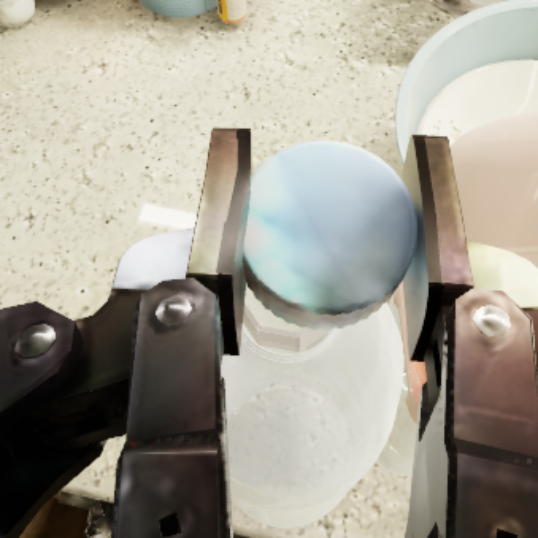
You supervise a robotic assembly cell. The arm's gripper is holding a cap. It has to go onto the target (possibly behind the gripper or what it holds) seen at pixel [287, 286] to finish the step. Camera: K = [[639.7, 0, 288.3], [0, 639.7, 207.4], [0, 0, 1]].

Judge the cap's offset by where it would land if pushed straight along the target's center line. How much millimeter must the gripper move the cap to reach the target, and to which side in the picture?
6.7 mm to the left
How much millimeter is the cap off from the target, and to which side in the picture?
6.7 mm to the right
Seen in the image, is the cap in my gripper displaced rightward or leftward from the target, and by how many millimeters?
Rightward, 6.7 mm
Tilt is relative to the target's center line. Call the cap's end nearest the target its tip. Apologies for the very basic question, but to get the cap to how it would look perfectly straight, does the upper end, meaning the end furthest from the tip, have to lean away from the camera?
Yes
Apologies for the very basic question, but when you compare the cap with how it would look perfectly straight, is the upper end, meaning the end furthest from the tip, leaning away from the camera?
No
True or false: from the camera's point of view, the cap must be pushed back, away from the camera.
True
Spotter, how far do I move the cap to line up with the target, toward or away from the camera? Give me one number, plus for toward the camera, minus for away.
-6.3 mm
